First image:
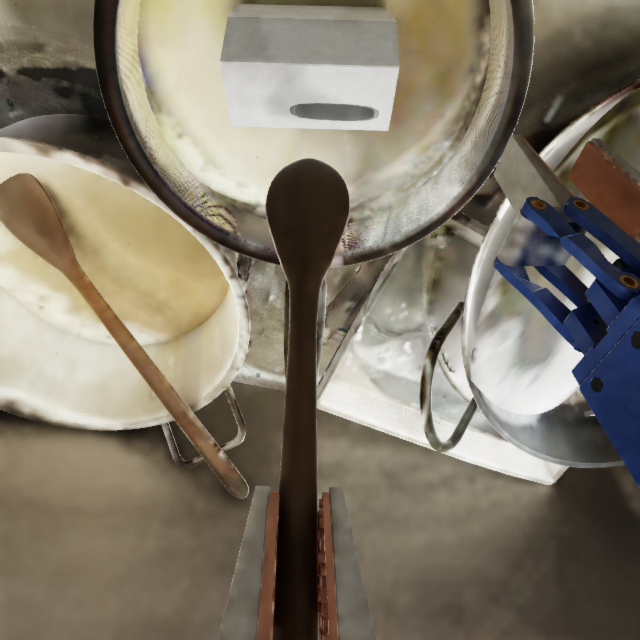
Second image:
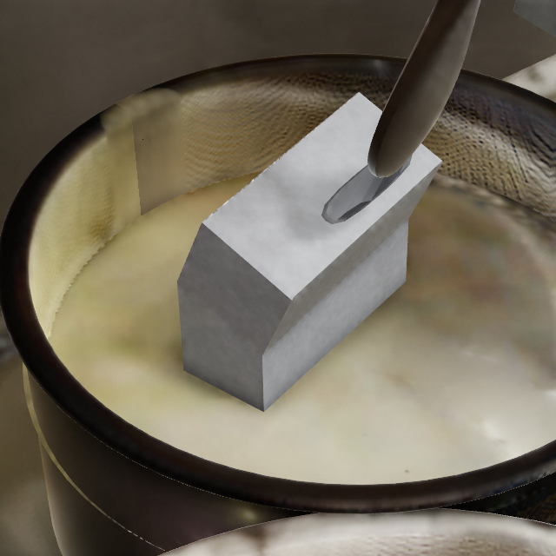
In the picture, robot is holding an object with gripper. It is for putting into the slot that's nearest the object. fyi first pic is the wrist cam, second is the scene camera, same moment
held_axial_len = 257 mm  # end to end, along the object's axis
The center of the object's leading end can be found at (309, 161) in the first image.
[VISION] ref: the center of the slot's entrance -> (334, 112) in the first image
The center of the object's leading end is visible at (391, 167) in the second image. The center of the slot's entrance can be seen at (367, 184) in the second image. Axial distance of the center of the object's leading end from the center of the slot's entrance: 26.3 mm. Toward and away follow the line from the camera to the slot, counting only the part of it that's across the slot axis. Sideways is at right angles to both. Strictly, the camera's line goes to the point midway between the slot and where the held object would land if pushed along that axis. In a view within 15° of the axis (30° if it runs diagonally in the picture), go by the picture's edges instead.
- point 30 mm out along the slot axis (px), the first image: (333, 156)
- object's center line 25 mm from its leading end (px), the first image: (308, 198)
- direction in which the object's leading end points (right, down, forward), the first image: [0.01, -0.84, 0.54]
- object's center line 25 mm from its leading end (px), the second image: (414, 110)
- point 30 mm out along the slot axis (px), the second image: (399, 126)
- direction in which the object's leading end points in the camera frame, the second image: [-0.22, 0.60, 0.77]
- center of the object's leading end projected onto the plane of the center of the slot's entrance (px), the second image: (363, 217)
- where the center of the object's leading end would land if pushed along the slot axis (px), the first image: (311, 122)
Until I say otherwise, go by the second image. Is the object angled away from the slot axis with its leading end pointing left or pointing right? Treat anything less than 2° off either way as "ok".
right
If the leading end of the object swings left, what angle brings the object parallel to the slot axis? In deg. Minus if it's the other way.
+4
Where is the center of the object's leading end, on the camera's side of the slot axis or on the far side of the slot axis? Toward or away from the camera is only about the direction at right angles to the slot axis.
camera's side
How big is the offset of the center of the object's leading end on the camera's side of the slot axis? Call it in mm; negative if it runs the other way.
+12.9
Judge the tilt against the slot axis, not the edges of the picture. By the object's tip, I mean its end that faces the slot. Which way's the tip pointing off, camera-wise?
Toward the camera.
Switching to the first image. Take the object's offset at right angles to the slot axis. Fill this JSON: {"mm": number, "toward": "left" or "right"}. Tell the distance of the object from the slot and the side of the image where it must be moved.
{"mm": 11.4, "toward": "right"}
